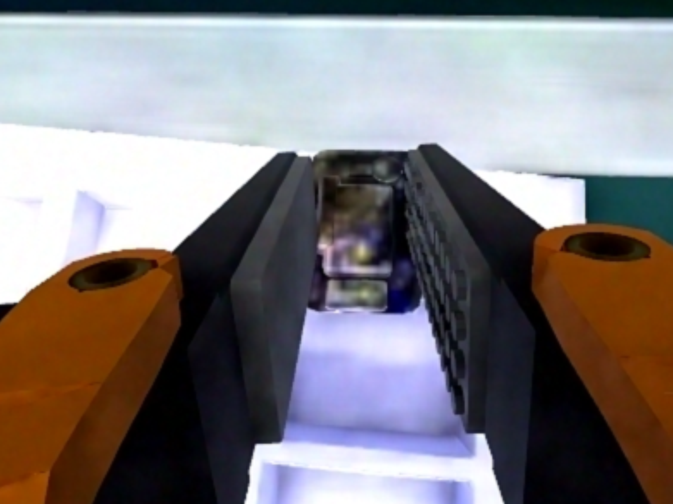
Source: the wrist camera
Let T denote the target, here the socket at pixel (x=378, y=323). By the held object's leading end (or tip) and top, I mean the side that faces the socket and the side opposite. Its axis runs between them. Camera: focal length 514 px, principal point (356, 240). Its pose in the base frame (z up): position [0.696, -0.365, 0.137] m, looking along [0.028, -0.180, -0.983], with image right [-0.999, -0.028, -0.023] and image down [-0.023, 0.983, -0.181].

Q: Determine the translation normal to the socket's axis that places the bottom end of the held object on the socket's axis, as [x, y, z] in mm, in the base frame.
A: [-3.8, 21.5, 0.0]

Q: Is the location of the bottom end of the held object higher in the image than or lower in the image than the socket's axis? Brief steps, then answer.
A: Leading end at (363, 228), socket at (378, 323)
Gap along the axis ≈ 5.4 mm
Pushed straight in, it lands at (363, 233)
Its miss has a component of 90.5 px up in the image
Scale that way ≈ 4.19 px/mm
Offset = 90.5 / 4.19 = 21.6 mm
Answer: Higher

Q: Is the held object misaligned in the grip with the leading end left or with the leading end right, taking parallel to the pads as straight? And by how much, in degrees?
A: 0°

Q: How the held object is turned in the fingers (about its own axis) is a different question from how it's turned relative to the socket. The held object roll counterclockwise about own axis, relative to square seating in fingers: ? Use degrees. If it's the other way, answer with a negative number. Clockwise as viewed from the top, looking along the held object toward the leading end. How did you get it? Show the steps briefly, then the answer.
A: Across its leading end, its midline runs from (307, 227) to (420, 230)
Square in the fingers, that would run from (306, 231) to (420, 225)
So it's rolled about 5° clockwise
Answer: -5

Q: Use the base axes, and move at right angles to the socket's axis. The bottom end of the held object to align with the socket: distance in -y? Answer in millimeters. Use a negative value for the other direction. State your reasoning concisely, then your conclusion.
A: Move right ≈ 3.2 mm, along [-1.00, -0.03, 0.00]
Move down in the image ≈ 21.6 mm, along [-0.03, 1.00, 0.00]
y: 3.2 × -0.03 + 21.6 × 1.0 = 21.5 mm
Answer: -21.5

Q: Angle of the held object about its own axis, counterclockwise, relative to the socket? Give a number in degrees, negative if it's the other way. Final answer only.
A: 3

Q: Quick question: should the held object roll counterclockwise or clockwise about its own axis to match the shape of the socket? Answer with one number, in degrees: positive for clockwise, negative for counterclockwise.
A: 3

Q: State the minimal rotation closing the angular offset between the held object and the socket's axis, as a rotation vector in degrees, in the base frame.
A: [-9, -1, 0]

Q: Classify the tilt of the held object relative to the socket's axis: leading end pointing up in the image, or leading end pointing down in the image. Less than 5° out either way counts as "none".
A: Down

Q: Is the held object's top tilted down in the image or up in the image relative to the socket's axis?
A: Up

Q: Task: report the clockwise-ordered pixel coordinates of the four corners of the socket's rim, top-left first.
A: (289, 201), (484, 216), (475, 458), (263, 439)

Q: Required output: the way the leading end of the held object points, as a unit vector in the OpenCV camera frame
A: [0.03, 0.33, 0.94]

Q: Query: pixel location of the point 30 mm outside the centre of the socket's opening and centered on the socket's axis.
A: (381, 320)

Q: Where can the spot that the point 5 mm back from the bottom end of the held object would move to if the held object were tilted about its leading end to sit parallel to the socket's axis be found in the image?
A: (363, 224)
